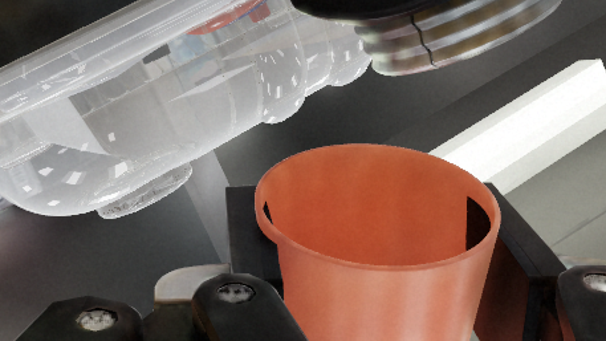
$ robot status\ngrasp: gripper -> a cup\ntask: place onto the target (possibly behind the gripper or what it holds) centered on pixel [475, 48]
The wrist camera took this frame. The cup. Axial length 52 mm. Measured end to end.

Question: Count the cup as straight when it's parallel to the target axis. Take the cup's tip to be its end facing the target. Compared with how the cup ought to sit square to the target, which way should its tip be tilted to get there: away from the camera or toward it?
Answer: Away from the camera

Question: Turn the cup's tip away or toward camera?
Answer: away

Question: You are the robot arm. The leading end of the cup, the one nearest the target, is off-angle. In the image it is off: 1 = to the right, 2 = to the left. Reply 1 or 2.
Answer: 1

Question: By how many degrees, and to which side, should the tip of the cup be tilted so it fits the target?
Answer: 25° to the left

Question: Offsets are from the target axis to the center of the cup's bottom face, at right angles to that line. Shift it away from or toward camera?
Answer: Toward
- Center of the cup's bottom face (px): [375, 196]
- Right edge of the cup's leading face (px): [499, 196]
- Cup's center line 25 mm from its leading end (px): [367, 318]
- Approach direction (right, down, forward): [-0.42, -0.90, -0.14]
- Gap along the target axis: 16.9 mm
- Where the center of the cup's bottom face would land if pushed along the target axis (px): [334, 105]
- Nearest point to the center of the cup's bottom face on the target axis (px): [515, 144]
